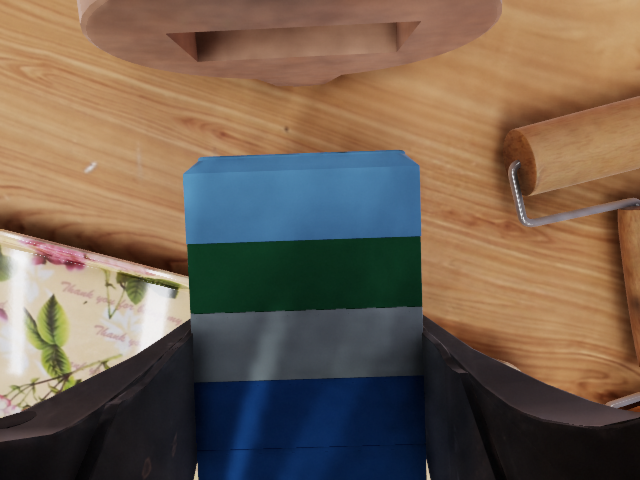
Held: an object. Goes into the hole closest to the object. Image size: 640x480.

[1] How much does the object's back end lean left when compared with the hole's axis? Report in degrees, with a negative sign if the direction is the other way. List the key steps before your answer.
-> Leading end at (302, 159)
50 mm back along its center line: (308, 321)
If it were straight, that would be at (311, 315)
The difference has a component of 3.3 px left
At about 3.15 px/mm, that's 3.3 / 3.15 = 1.0 mm
Its back end leans asin(1.0 / 50) = 1° that way, so its leading end points right
So: 1

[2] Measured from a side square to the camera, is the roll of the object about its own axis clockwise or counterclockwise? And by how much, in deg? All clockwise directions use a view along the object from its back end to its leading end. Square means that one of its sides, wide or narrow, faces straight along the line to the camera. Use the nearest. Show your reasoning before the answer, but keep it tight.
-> Across its leading end, its midline runs from (205, 163) to (400, 156)
Square to the camera, that would run from (204, 162) to (400, 156)
So it's rolled about 2° counterclockwise
So: Counterclockwise, 2°

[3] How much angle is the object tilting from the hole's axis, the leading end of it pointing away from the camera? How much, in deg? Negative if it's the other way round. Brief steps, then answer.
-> If it were straight, the object would be seen about 90° from end-on
It's seen about 82° from end-on
Its back end leans 90 - 82 = 8° towards the camera, so its leading end points away from the camera
So: 8

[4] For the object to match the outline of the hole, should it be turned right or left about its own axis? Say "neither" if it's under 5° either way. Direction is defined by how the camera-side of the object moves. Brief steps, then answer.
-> Across its leading end, its midline runs from (205, 163) to (400, 156)
Matched to the hole, that would run from (204, 162) to (400, 156)
So it's rolled about 1° left
So: neither

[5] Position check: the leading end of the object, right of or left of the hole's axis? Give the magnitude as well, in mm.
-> Right, 0.2 mm

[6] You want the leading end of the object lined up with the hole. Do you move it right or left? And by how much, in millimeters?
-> Left, 0.2 mm

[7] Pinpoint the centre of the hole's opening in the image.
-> (295, 44)

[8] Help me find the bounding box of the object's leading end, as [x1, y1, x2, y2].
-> [192, 148, 409, 168]

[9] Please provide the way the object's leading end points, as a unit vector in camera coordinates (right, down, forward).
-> [-0.03, -1.00, -0.04]

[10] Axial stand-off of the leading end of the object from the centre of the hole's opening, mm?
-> 33.3 mm

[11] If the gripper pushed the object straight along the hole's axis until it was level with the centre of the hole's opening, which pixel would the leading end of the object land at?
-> (296, 44)

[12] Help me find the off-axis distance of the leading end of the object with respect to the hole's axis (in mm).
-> 0.2 mm
